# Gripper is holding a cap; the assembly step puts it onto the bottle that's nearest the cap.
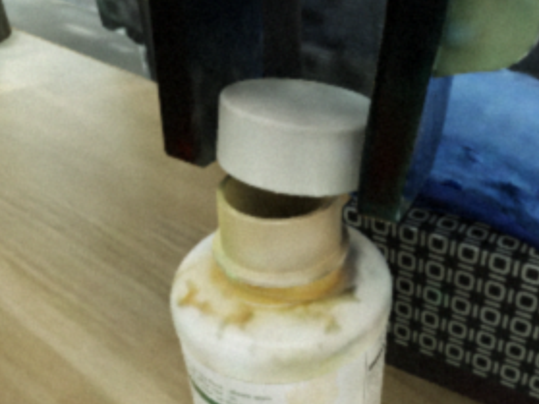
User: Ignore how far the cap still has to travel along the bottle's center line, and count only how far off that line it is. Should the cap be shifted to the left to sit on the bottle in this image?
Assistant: Yes
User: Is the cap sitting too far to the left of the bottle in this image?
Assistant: No
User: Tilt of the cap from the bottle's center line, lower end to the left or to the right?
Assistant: left
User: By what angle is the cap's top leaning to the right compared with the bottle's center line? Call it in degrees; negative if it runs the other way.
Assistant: 7
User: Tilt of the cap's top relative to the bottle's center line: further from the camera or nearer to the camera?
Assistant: further
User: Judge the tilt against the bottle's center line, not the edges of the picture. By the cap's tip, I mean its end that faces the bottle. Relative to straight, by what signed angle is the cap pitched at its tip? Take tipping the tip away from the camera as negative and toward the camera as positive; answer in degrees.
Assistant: +6°
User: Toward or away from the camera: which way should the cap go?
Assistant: Toward the camera
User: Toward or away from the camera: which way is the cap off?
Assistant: Away from the camera
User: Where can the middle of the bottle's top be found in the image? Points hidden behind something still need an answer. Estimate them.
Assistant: (279, 187)
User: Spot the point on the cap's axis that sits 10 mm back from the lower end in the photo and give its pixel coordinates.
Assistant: (304, 106)
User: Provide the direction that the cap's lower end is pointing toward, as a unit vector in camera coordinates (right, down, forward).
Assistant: [-0.16, 0.89, 0.44]
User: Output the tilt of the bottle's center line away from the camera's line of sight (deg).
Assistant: 59°
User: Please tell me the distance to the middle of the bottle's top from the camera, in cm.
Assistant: 9.7 cm
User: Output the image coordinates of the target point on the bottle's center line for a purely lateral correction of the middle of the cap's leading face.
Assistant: (278, 166)
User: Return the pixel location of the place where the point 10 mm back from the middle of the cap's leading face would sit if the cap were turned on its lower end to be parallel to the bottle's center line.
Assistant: (297, 108)
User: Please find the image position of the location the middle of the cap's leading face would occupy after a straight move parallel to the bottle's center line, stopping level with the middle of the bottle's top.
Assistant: (300, 183)
